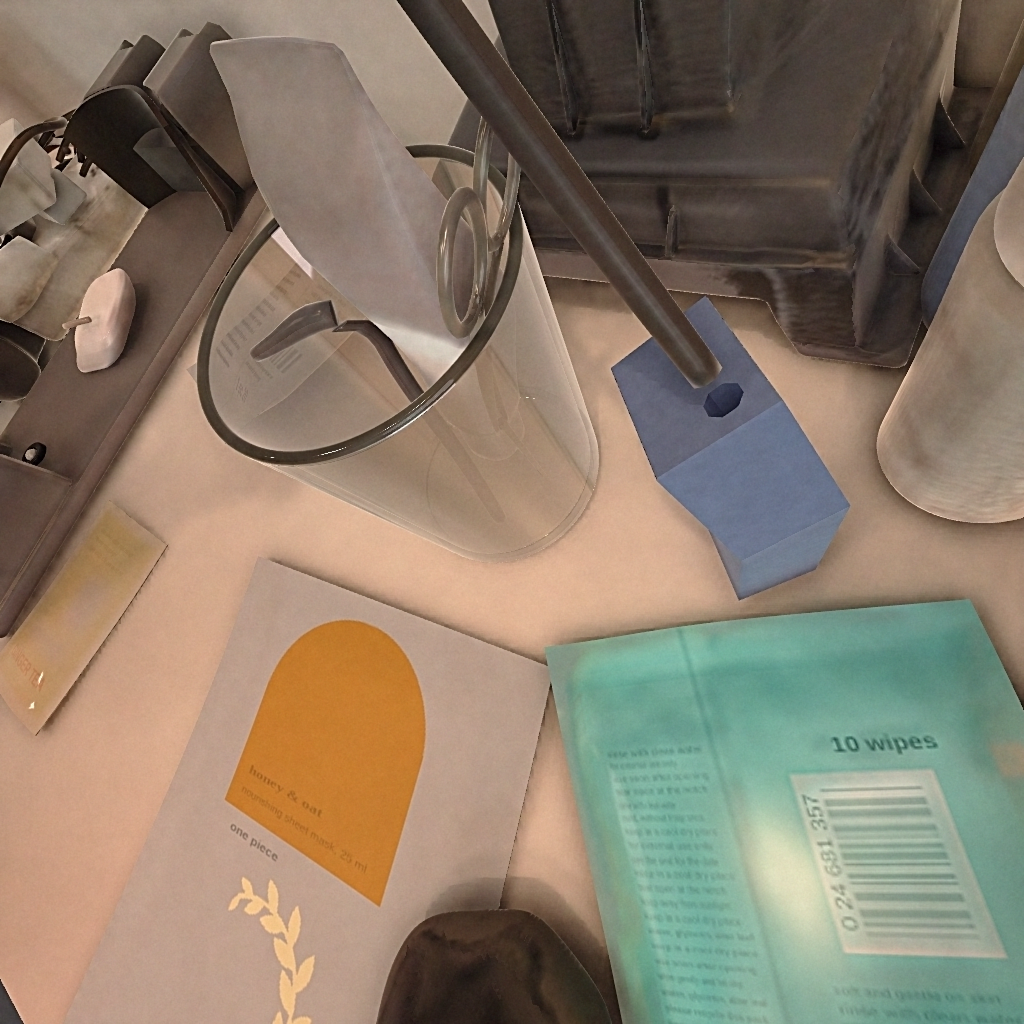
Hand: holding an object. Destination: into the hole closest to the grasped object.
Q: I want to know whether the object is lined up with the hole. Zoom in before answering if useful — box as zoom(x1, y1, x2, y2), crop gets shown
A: zoom(520, 230, 800, 510)
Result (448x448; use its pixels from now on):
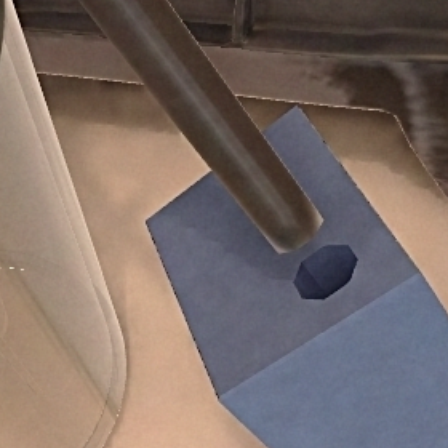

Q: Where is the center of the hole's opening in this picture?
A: [324, 272]

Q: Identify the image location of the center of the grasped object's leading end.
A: [298, 232]

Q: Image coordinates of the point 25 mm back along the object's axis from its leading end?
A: [148, 21]

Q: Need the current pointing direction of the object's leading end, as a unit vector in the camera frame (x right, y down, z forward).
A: [0.67, 0.58, 0.46]

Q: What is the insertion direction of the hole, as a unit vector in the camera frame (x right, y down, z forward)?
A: [0.67, 0.44, 0.60]

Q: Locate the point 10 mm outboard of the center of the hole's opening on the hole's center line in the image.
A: [280, 214]

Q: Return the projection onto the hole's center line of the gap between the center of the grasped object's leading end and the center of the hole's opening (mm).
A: 8.2 mm

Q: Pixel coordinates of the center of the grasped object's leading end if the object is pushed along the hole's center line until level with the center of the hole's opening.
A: [333, 280]

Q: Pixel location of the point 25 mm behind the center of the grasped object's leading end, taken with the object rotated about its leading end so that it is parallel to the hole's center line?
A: [157, 46]

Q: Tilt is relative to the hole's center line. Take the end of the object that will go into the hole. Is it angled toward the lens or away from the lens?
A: Toward the lens

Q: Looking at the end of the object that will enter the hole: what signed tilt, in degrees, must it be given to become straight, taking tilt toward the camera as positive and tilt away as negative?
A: -11.7°
